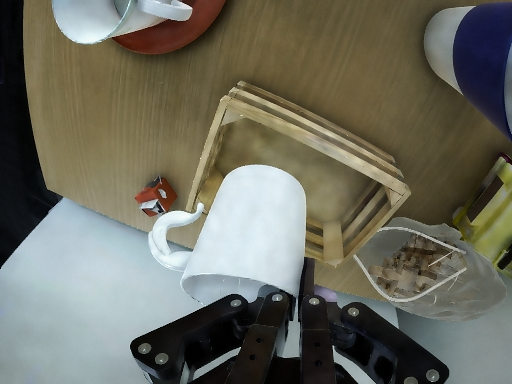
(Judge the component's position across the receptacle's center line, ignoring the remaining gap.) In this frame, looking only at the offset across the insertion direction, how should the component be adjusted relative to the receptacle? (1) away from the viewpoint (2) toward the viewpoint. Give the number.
1
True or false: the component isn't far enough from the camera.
True
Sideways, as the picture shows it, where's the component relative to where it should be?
Too far left
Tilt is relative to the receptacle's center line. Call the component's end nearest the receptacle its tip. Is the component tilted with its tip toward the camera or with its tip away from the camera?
It's tilted 11° with its tip toward the camera.
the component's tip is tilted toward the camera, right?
yes
